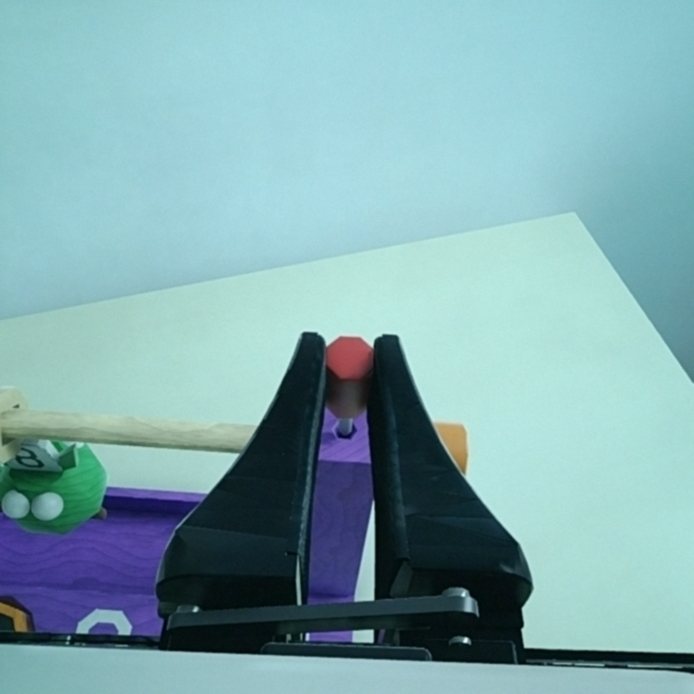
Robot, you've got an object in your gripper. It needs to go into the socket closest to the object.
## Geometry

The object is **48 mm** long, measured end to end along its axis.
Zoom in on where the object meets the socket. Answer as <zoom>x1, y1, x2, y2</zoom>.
<zoom>300, 380, 400, 480</zoom>
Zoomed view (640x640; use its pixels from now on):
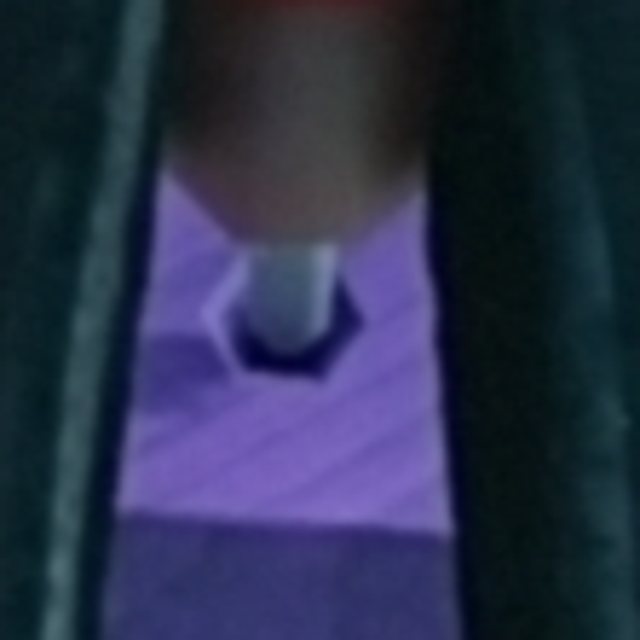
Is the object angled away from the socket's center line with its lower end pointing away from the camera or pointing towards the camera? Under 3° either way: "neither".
Away
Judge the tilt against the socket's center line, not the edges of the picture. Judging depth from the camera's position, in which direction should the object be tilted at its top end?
Away from the camera's position
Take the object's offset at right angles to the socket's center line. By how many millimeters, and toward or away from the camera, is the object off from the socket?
1.8 mm toward the camera.
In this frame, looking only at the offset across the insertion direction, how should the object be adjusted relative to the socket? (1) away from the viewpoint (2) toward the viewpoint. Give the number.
1
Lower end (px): [285, 334]
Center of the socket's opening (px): [281, 317]
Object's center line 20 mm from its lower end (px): [297, 157]
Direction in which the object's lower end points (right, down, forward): [-0.03, 0.51, 0.86]
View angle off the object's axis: 23°
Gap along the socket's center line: 1.7 mm
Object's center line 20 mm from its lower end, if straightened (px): [301, 129]
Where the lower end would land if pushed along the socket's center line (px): [284, 349]
